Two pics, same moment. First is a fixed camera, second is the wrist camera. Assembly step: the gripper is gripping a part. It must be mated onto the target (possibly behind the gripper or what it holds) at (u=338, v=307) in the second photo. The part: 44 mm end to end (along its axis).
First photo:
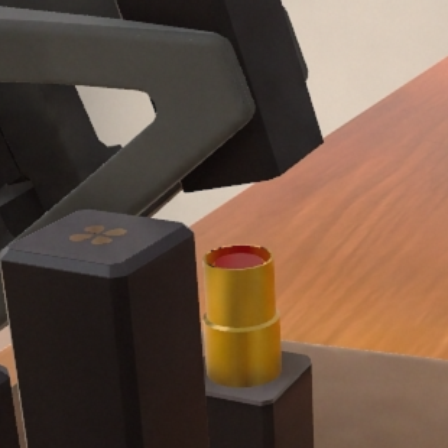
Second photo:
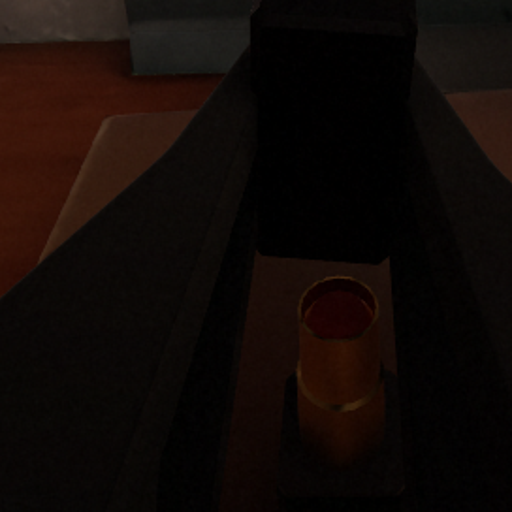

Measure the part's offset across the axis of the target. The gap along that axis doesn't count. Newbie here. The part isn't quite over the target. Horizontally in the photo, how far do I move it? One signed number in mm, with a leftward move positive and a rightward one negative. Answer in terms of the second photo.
-1.7 mm
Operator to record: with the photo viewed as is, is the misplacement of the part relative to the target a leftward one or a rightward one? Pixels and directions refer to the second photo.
Leftward
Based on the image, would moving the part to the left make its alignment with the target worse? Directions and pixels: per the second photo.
Yes
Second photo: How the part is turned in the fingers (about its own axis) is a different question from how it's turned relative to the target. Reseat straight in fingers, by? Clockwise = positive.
-2°
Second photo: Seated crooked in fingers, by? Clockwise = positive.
+2°
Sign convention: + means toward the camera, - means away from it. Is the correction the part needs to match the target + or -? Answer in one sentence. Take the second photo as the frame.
The correction is +.
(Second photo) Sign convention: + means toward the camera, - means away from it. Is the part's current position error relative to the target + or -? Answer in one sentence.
The error is -.
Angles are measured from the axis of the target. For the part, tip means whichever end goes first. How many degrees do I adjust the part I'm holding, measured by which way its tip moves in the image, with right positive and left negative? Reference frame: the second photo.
4°
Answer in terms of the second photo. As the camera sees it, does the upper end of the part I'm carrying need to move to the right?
No
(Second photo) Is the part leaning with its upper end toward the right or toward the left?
Its upper end is leaning toward the right.
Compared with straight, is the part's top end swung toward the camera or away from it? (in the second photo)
The top end is swung toward the camera.
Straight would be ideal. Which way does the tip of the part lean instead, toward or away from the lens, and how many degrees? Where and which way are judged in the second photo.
Away from the lens, 15°
